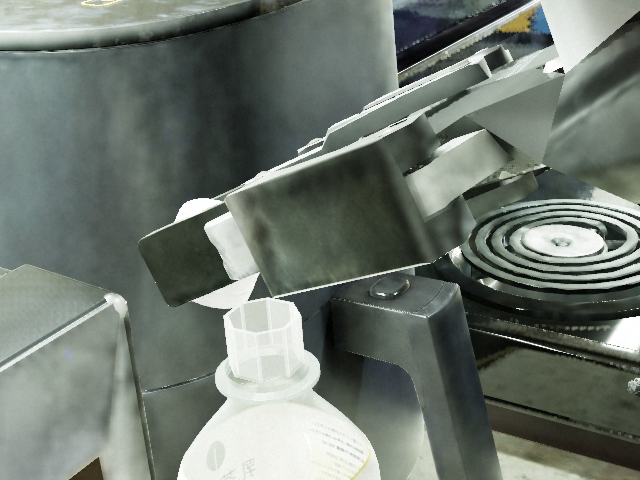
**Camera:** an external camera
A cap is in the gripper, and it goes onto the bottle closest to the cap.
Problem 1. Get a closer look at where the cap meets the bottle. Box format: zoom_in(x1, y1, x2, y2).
zoom_in(10, 110, 340, 440)
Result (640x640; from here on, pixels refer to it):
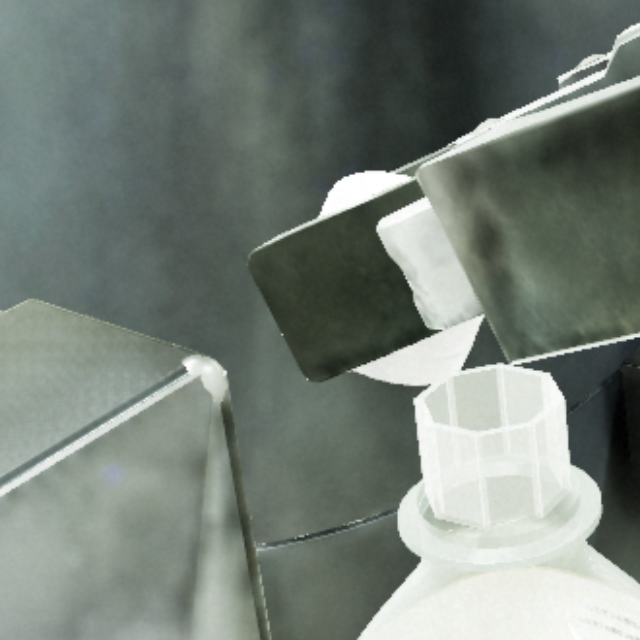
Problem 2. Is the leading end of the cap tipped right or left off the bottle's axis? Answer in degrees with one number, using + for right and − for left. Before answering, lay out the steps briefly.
Leading end at (375, 327)
10 mm back along its center line: (398, 274)
If it were straight, that would be at (367, 267)
The difference has a component of 30.0 px right
At about 6.67 px/mm, that's 30.0 / 6.67 = 4.5 mm
Its upper end leans asin(4.5 / 10) = 27° that way, so its leading end points left
Answer: -27
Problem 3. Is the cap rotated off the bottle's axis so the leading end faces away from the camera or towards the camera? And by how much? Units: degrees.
7° away
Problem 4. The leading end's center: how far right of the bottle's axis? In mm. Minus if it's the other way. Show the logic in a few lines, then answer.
Leading end at (375, 327), bottle at (488, 398)
Gap along the axis ≈ 15.2 mm
Pushed straight on, it lands at (386, 413)
Its miss has a component of 103.3 px left
Scale that way ≈ 6.4 px/mm
Offset = 103.3 / 6.4 = 16.1 mm
Answer: -16.1
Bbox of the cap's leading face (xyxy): [284, 271, 463, 386]
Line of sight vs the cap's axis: 60°
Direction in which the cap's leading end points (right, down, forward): [-0.40, 0.81, 0.42]
